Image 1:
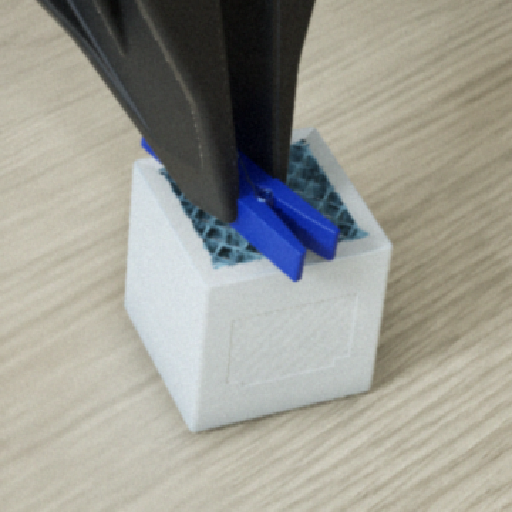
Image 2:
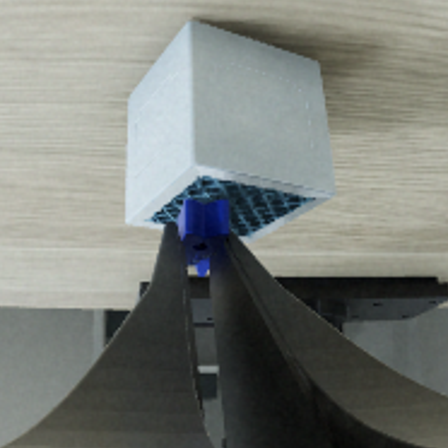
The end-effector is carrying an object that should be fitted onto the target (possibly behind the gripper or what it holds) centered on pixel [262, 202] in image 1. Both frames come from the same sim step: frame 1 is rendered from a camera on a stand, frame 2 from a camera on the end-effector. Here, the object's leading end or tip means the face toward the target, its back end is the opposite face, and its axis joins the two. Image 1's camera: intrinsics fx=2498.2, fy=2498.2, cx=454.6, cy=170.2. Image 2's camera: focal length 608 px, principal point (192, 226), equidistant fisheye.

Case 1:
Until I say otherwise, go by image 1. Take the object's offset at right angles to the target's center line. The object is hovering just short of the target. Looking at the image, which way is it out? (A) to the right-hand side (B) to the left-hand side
B

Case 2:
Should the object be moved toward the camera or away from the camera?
away from the camera

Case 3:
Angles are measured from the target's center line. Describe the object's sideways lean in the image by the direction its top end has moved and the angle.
Right, 3°

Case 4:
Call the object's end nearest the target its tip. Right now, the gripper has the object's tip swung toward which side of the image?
Left

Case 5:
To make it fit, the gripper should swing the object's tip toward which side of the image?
Right

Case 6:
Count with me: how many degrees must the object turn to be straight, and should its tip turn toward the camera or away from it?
4 degrees, toward the camera.
